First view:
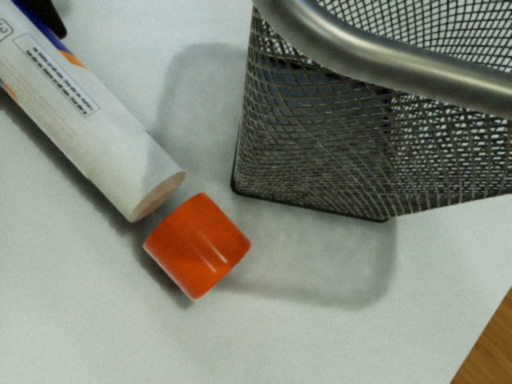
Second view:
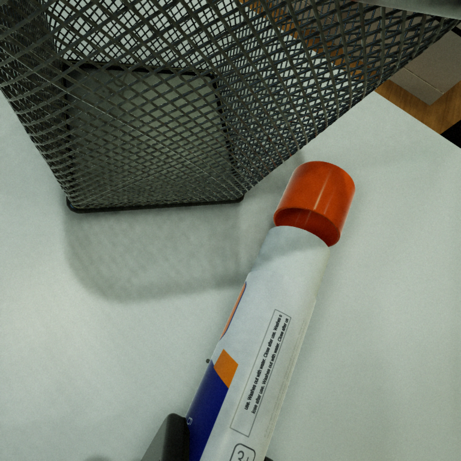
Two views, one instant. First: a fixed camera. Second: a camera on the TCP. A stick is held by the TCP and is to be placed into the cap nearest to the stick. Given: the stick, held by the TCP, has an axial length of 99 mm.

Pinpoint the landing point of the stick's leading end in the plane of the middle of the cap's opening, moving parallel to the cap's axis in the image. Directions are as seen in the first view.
[176, 216]

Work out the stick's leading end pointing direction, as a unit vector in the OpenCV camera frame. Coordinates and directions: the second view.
[0.40, -0.80, 0.45]

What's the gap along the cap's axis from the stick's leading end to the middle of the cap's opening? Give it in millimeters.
9 mm

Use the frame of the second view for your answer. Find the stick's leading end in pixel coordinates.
[297, 245]

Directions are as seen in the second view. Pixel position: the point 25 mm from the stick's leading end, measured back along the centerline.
[275, 303]

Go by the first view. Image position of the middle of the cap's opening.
[174, 219]

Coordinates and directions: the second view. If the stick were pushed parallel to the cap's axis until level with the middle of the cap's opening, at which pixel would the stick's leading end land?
[305, 226]

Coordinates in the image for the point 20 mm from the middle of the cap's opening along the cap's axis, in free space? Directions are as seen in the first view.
[135, 177]

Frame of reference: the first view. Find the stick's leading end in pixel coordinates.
[158, 197]

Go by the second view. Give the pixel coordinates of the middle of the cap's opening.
[305, 228]

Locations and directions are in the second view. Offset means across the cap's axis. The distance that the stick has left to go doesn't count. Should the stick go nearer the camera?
No

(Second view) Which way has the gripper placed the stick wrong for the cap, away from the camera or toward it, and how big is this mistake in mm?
Toward the camera, 2 mm.

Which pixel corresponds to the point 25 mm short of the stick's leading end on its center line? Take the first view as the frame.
[109, 144]

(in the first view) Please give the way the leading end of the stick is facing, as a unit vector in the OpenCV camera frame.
[0.69, 0.72, -0.07]

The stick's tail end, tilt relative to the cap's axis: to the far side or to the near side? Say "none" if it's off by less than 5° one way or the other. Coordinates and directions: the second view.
none

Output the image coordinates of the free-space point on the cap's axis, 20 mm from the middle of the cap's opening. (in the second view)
[288, 271]
